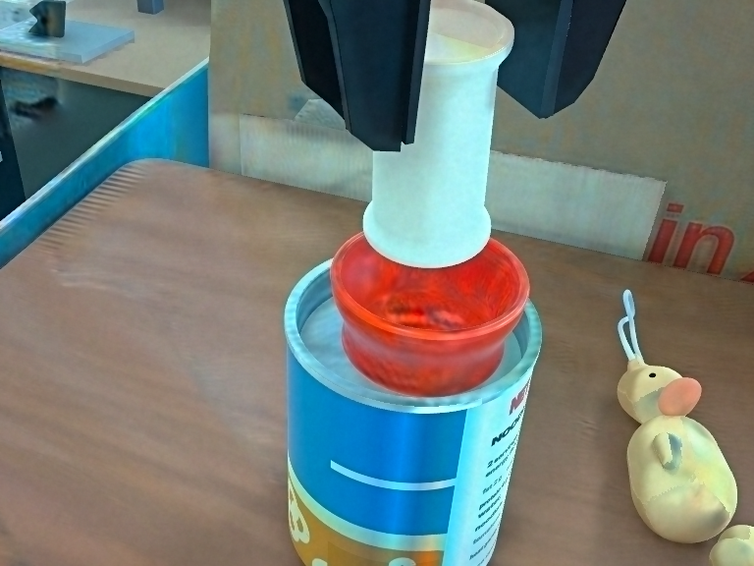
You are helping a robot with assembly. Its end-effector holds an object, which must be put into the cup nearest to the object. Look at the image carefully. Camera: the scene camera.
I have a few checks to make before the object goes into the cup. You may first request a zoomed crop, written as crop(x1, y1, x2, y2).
crop(170, 0, 640, 470)
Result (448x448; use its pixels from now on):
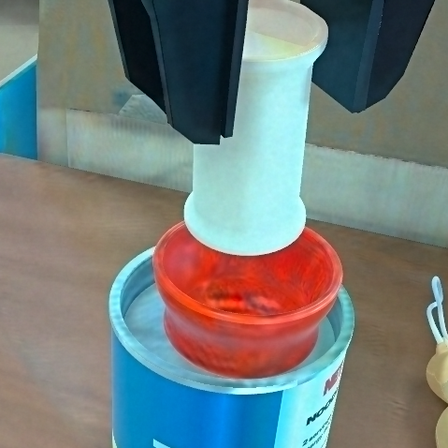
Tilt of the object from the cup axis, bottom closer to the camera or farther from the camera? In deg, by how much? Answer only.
6 degrees farther
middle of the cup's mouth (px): [248, 259]
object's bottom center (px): [244, 217]
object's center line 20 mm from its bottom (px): [248, 147]
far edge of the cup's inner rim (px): [252, 213]
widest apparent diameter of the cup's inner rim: 173 px
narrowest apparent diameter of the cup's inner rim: 98 px
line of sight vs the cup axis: 55 degrees
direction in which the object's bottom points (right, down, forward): [-0.01, 0.74, 0.67]
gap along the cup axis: 12 mm
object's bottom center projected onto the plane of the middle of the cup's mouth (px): [240, 257]
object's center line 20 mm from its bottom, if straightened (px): [252, 142]
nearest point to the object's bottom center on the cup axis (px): [252, 218]
